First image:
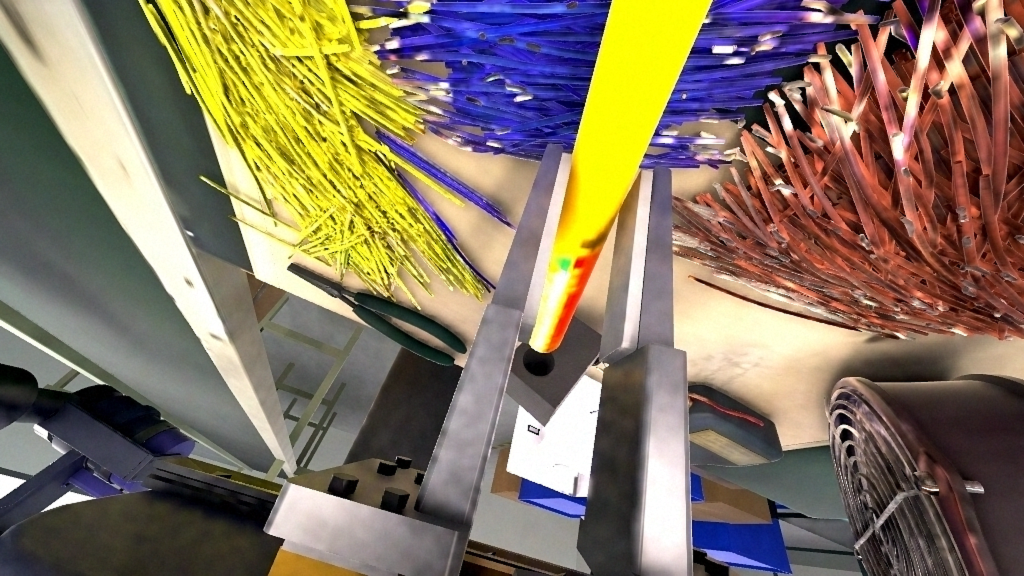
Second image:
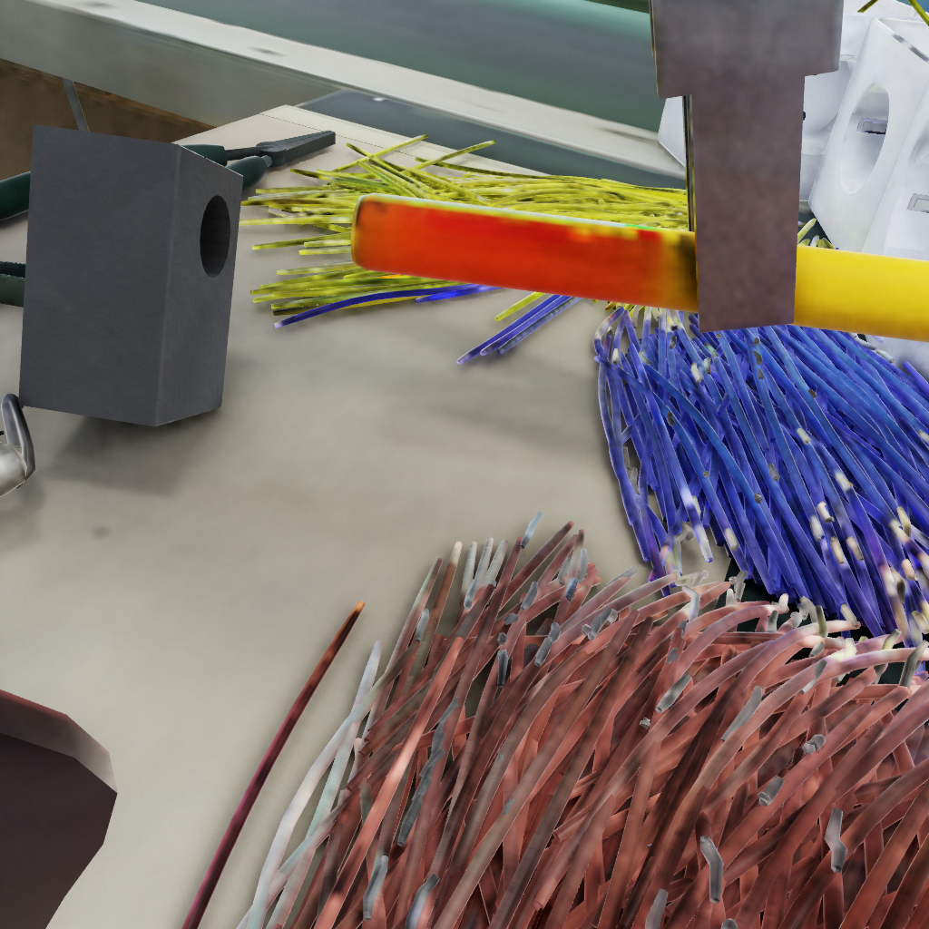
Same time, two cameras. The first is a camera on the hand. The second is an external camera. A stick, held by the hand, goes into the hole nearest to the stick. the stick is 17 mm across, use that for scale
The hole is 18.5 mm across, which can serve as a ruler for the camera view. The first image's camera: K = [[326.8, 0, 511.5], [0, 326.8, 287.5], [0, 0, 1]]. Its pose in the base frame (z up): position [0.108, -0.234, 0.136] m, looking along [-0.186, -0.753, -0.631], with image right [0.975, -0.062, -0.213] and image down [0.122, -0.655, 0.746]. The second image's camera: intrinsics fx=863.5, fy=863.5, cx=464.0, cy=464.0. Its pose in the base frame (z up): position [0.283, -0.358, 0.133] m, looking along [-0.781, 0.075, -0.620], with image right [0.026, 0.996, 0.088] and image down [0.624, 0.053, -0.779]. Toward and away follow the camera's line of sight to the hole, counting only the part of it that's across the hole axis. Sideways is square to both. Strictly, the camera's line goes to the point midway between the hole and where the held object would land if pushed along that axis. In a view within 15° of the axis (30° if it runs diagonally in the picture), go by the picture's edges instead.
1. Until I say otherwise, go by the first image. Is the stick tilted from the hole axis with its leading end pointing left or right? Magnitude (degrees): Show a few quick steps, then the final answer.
Leading end at (542, 338)
50 mm back along its center line: (566, 271)
If it were straight, that would be at (566, 270)
The difference has a component of 0.1 px right
At about 2.75 px/mm, that's 0.1 / 2.75 = 0.0 mm
Its back end leans asin(0.0 / 50) = 0° that way
So: 0 degrees
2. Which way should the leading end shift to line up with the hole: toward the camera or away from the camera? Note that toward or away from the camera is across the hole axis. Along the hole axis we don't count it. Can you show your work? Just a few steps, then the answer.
The first image: leading end at (542, 338), hole at (538, 360)
The second image: leading end at (358, 230), hole at (215, 237)
Let g be the gap along the axis, d the offset away from the first image's camera, and s the offset to the right in the first image
s ≈ -1.9 mm
In the first image it looks 10.6 mm out along the axis: 0.47 g + 0.88 d + 0.01 s = 10.6
In the second image it looks 30.8 mm out along the axis: 0.93 g + 0.11 d - 0.34 s = 30.8
Solving: g = 33.1 mm, d = -5.6 mm
So: away
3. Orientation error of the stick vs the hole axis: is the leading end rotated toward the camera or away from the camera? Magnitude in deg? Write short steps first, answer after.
Leading end at (542, 338)
50 mm back along its center line: (566, 271)
If it were straight, that would be at (566, 270)
The difference has a component of 1.7 px toward the camera
At about 1.96 px/mm, that's 1.7 / 1.96 = 0.9 mm
Its back end leans asin(0.9 / 50) = 1° that way, so its leading end points away from the camera
So: away, 1 degree
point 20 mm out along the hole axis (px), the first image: (545, 343)
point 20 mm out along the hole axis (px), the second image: (300, 249)
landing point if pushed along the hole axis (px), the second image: (217, 210)
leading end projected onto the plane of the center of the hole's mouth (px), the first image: (532, 368)
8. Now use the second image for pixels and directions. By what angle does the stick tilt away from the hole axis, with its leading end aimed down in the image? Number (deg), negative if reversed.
1
